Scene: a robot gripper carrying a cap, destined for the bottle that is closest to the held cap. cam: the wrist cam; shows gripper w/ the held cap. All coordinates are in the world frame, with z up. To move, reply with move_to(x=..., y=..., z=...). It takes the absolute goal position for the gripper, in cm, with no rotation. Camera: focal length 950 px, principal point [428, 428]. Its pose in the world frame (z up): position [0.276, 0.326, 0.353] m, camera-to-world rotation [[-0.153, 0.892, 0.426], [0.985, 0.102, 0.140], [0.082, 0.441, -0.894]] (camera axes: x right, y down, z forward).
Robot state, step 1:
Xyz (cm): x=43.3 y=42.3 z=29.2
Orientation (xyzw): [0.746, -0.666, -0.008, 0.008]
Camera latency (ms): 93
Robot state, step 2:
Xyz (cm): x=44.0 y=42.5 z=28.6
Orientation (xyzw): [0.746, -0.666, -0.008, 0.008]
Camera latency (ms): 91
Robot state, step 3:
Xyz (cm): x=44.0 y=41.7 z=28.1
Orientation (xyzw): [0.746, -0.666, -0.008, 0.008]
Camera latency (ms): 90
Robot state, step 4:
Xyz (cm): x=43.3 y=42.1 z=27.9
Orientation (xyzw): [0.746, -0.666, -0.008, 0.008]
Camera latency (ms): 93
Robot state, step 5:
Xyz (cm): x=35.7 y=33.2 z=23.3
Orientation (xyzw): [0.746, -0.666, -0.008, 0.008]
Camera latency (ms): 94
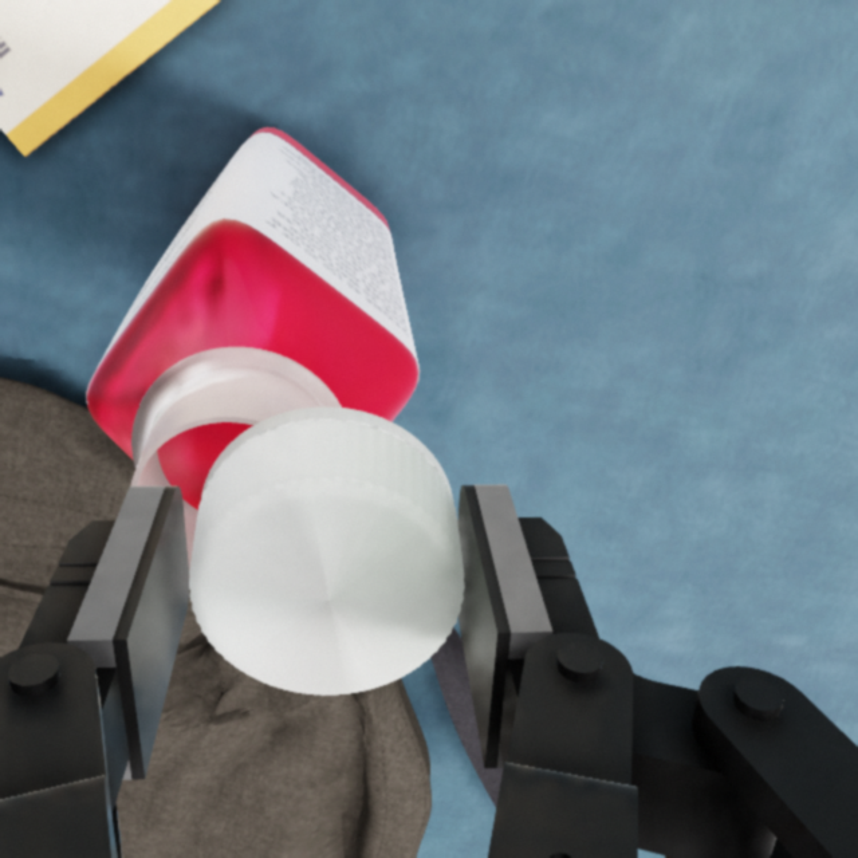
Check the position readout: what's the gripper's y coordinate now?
33.2
